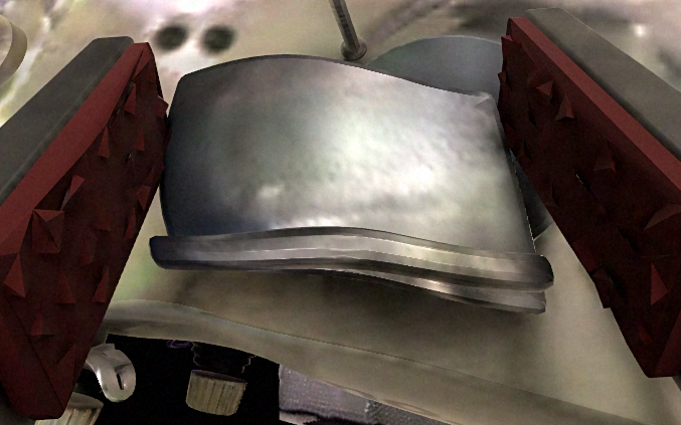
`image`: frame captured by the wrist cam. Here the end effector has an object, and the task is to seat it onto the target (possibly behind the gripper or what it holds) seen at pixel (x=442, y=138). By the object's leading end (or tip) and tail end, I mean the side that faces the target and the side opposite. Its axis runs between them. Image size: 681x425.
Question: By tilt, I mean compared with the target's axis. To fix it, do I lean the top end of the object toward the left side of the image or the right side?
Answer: Left side
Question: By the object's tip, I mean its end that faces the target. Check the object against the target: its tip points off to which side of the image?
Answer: Left
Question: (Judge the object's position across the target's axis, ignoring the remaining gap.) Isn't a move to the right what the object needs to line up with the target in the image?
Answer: Yes
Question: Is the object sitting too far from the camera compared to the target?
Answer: No
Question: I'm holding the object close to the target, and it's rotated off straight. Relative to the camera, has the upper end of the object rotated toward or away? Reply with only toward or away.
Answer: away
